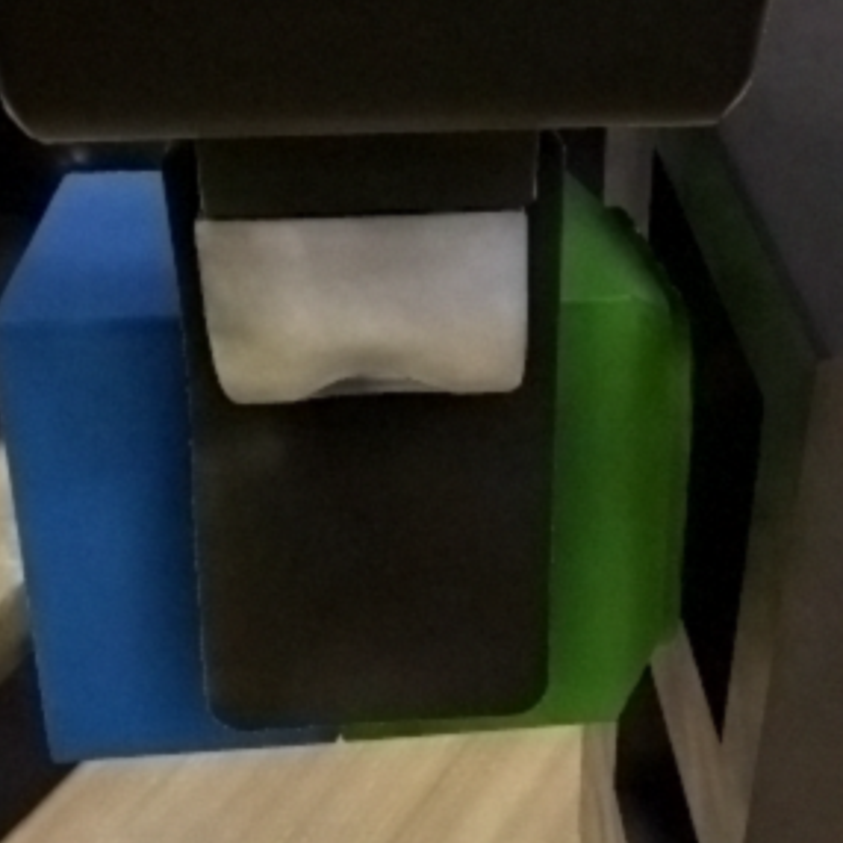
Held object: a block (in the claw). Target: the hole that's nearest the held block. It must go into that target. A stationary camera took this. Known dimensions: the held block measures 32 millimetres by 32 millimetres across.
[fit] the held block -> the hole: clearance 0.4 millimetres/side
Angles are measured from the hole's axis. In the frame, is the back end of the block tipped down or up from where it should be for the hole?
up
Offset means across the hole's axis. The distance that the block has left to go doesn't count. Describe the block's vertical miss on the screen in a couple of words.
Too far up
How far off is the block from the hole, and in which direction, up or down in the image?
1.8 mm up
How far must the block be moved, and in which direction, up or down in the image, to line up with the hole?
1.8 mm down
